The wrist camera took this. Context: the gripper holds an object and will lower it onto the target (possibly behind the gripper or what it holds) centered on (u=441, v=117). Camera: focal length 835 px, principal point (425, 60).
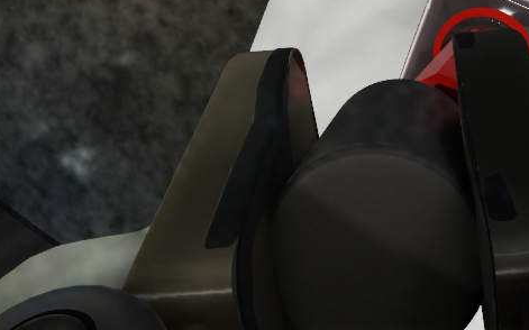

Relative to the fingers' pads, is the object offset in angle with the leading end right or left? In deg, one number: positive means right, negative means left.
2

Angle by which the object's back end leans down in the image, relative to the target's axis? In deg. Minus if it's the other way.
-9

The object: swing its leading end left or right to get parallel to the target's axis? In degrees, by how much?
Right, 12°

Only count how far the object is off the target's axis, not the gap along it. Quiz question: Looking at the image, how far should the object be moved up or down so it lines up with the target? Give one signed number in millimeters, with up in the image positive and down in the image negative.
-3.6 mm

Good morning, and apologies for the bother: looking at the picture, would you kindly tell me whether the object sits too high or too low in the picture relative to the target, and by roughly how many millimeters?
Too high, by 3.6 mm

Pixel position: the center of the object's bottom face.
(400, 151)

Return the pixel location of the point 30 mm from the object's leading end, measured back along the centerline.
(380, 238)

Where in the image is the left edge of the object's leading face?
(326, 148)

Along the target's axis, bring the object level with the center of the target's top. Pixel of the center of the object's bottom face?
(443, 92)

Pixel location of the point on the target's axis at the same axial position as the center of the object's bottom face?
(398, 181)

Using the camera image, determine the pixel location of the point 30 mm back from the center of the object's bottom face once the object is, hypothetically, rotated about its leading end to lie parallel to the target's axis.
(303, 287)
